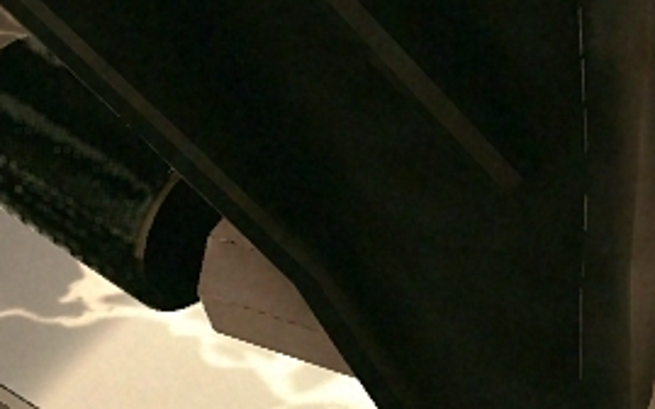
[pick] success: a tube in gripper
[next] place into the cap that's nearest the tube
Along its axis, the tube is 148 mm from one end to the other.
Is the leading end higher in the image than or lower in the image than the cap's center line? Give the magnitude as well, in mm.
0.9 mm lower
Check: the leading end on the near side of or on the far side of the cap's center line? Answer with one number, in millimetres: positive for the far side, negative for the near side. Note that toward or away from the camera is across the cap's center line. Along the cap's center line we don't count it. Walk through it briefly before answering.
Leading end at x=244, y=264, cap at x=202, y=226
Gap along the axis ≈ 5.0 mm
Pushed straight in, it lands at x=204, y=239
Its miss has a component of 8.7 px to the far side
Scale that way ≈ 6.32 px/mm
Offset = 8.7 / 6.32 = 1.4 mm
Final answer: 1.4
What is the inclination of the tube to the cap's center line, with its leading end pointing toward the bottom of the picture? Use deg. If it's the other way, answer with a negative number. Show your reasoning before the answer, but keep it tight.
Leading end at x=244, y=264
10 mm back along its center line: x=335, y=292
If it were straight, that would be at x=328, y=314
The difference has a component of 23.5 px toward the top of the picture
At about 11.67 px/mm, that's 23.5 / 11.67 = 2.0 mm
Its back end leans asin(2.0 / 10) = 12° that way, so its leading end points toward the bottom of the picture
Final answer: 12
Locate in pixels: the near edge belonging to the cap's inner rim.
x=161, y=201
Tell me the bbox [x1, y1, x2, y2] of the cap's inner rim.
[143, 151, 259, 299]
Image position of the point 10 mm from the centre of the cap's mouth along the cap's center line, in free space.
x=284, y=275
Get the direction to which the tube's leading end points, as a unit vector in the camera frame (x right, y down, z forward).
[-0.73, -0.25, 0.64]
